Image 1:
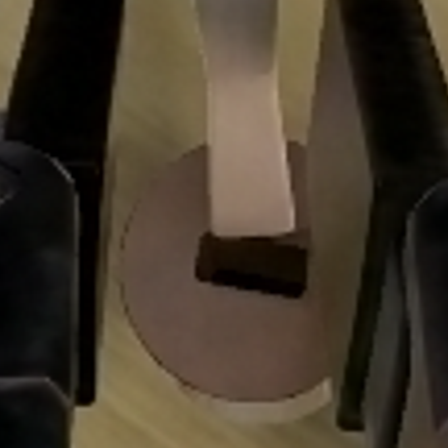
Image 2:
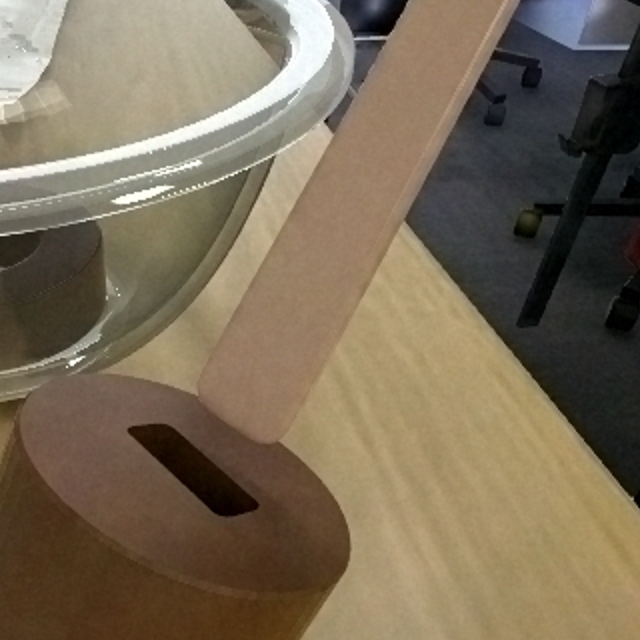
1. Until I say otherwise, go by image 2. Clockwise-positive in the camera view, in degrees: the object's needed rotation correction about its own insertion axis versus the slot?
14°
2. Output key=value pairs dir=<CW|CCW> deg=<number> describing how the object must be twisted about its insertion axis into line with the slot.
dir=CW deg=14
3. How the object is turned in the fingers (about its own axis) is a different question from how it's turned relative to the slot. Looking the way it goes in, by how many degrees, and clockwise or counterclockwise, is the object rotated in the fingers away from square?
It's rotated 6° counterclockwise away from square.
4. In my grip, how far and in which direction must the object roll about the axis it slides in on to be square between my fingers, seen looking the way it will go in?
6° clockwise
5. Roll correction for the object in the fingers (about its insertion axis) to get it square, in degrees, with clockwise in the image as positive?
6°
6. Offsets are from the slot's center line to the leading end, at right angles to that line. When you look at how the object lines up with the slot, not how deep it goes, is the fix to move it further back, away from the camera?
No
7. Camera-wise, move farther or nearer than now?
Nearer
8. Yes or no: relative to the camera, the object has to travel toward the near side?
Yes
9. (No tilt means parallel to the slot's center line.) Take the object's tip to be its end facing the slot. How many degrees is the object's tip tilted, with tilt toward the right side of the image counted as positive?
-2°
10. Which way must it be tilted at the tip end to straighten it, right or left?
right
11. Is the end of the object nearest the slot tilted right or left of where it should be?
left
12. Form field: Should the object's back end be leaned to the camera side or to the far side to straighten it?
The back end should be leaned 3° to the camera side.
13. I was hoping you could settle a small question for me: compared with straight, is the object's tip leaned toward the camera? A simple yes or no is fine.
Yes
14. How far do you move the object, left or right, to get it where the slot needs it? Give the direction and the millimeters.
2 mm left
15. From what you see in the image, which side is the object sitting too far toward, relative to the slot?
The right
